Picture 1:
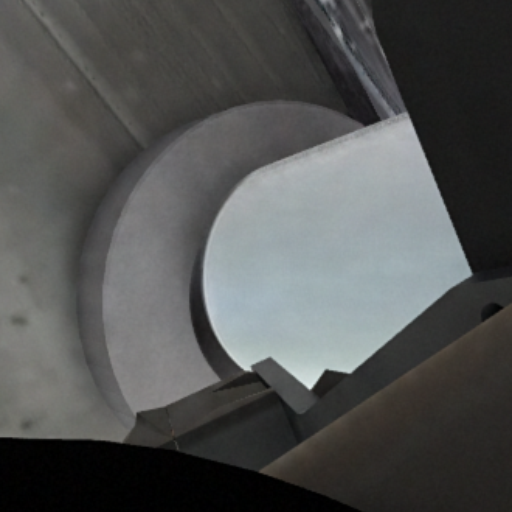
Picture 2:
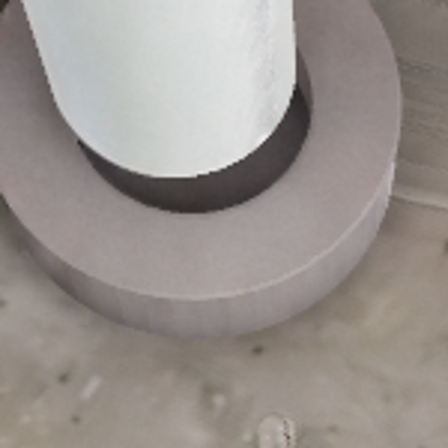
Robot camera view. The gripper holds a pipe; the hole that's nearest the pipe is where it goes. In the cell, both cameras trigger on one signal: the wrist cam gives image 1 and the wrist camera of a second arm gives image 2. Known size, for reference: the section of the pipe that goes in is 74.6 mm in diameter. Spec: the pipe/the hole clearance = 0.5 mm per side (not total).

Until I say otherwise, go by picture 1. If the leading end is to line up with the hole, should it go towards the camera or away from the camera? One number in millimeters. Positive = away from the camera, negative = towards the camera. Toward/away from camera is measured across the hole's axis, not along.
+1.5
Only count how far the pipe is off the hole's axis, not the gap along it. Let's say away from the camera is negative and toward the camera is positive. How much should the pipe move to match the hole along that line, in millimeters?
-1.5 mm
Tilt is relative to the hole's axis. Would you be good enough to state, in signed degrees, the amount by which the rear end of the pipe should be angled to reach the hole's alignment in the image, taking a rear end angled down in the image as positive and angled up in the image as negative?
+5°
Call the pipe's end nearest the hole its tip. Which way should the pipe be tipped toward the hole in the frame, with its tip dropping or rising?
rising
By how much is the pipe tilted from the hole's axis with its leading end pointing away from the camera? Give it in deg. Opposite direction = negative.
0
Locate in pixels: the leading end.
[302, 272]
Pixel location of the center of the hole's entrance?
[294, 291]
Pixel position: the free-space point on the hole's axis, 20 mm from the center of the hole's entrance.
[323, 293]
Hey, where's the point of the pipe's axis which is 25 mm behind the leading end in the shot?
[341, 265]
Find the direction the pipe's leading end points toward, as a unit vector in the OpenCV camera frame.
[-0.52, 0.20, 0.83]
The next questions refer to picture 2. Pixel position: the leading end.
[174, 69]
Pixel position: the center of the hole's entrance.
[191, 98]
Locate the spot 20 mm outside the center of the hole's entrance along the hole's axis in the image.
[186, 59]
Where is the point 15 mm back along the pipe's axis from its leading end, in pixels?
[167, 34]
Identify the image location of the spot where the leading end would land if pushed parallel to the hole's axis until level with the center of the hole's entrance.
[176, 84]
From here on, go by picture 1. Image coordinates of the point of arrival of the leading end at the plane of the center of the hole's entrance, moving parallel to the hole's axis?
[291, 271]
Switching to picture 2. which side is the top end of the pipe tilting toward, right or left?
left
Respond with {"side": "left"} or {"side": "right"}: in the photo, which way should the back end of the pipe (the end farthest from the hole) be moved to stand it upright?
{"side": "right"}
